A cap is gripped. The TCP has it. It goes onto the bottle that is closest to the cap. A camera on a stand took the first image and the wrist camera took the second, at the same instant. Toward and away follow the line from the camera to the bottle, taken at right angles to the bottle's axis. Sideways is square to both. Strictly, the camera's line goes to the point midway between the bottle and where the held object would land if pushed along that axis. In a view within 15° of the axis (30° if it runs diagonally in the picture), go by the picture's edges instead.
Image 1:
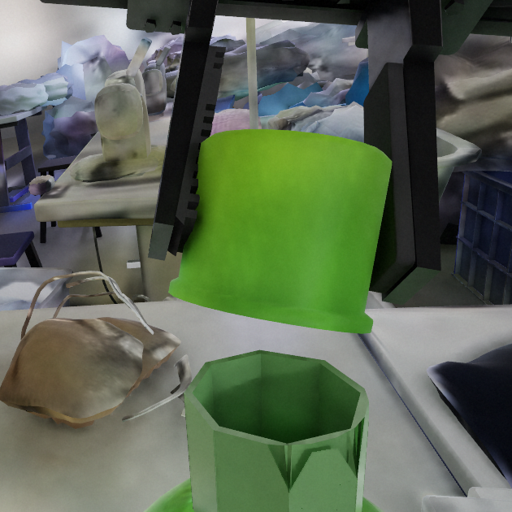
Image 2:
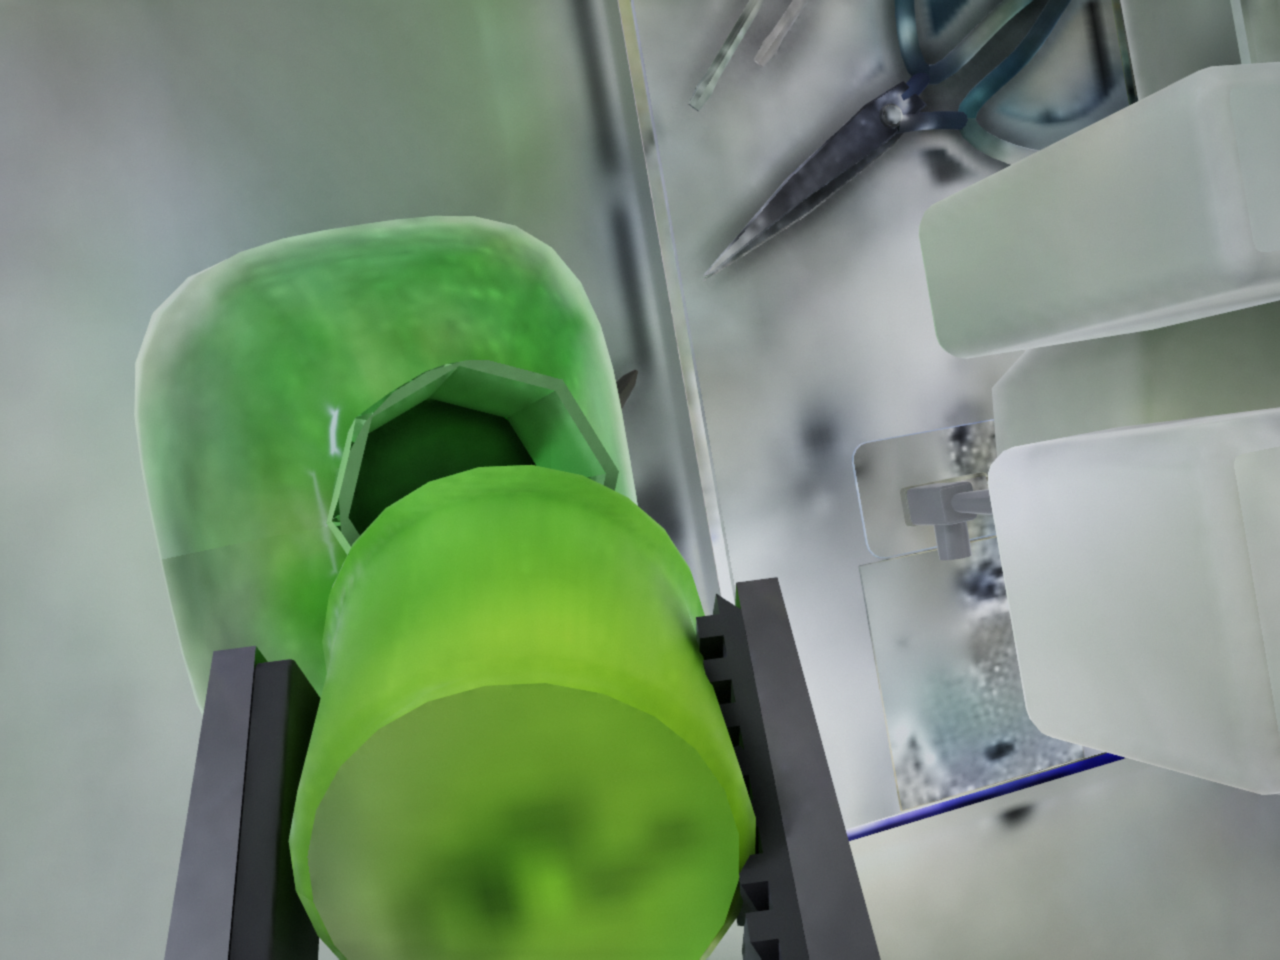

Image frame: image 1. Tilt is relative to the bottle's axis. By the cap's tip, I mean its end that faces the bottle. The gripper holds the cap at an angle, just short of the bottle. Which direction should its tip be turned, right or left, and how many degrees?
Right, 13.7 degrees
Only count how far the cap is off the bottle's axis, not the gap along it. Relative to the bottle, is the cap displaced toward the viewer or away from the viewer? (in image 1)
Away from the viewer
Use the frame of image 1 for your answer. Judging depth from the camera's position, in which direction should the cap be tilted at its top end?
Toward the camera's position
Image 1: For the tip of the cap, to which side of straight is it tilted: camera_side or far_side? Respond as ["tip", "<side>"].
["tip", "camera_side"]
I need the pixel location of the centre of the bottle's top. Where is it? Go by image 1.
(272, 392)
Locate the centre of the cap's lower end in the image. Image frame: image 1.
(261, 312)
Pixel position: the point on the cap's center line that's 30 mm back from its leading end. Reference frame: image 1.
(298, 163)
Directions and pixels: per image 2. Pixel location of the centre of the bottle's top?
(482, 494)
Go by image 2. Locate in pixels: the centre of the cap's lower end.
(518, 638)
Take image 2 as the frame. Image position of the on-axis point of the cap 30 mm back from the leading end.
(501, 823)
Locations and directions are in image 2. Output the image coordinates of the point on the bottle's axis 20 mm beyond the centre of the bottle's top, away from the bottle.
(519, 487)
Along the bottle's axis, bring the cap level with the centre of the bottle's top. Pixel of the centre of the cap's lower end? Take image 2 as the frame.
(501, 630)
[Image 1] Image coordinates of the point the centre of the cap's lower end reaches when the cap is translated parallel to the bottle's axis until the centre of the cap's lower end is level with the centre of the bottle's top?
(262, 351)
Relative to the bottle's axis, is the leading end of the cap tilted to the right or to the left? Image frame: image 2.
right
